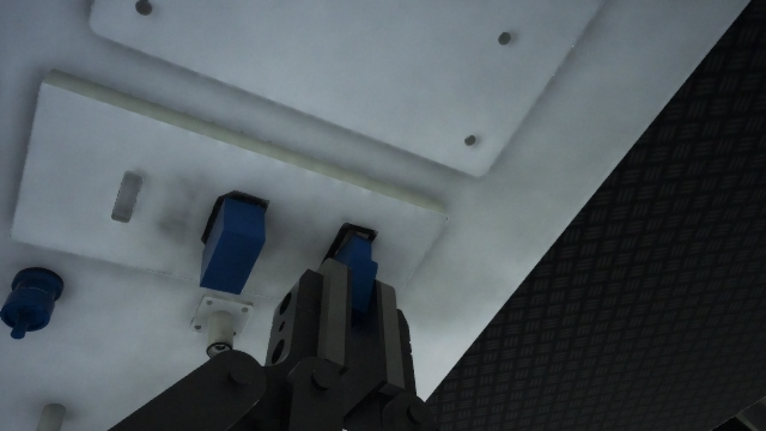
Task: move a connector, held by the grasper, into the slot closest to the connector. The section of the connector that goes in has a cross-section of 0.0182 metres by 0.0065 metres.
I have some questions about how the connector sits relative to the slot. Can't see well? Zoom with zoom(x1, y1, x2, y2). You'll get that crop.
zoom(290, 180, 410, 300)
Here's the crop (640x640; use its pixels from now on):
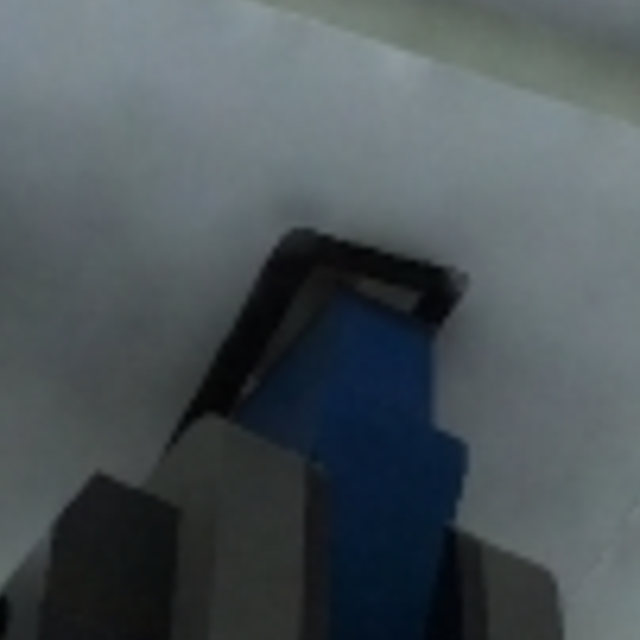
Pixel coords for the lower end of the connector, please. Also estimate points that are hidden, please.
(306, 400)
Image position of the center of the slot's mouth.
(301, 399)
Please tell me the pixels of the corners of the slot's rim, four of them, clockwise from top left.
(314, 262), (428, 295), (289, 527), (178, 499)
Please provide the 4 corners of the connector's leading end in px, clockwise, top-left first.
(340, 280), (435, 326), (274, 513), (182, 472)
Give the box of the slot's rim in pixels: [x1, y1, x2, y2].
[178, 262, 428, 527]
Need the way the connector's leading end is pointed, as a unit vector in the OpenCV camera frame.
[-0.02, -0.62, 0.78]
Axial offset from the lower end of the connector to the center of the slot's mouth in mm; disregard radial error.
2 mm
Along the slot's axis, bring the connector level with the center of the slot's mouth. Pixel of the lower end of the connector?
(301, 379)
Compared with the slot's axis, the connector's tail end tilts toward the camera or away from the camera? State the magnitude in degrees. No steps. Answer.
0°
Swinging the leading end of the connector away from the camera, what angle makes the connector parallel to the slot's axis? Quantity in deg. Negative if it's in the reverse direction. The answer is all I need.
0
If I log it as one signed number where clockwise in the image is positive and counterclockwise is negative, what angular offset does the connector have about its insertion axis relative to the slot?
6°
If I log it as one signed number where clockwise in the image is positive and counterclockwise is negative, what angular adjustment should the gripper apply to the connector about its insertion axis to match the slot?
-6°
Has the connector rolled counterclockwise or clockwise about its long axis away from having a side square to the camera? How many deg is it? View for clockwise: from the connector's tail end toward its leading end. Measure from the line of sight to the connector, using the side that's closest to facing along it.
29° clockwise
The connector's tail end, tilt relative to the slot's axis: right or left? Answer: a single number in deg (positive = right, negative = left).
-10
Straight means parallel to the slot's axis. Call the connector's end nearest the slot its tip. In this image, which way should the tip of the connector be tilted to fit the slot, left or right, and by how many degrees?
Left, 10 degrees
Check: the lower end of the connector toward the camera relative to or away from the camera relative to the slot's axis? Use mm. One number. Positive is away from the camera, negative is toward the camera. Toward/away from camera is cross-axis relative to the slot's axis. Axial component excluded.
-1
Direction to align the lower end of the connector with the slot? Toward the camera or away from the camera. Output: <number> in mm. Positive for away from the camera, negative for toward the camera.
1
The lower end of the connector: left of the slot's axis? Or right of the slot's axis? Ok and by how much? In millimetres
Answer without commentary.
0 mm
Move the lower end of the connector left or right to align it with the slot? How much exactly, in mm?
0 mm
